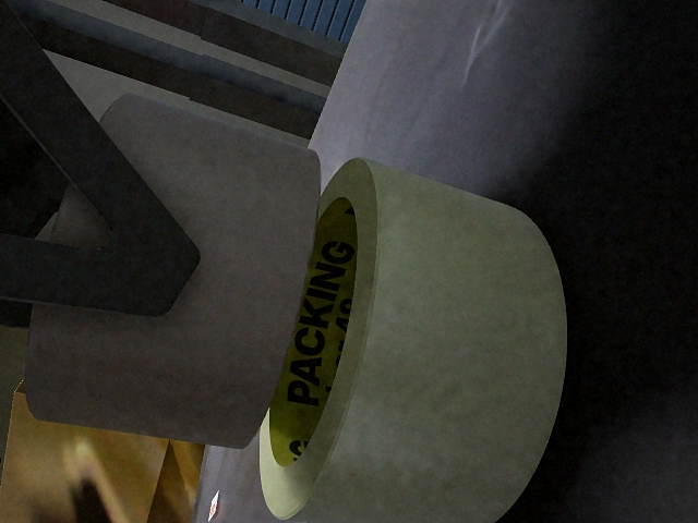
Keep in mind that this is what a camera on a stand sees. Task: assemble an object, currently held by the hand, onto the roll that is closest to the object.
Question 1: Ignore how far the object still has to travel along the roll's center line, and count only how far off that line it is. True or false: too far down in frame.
False
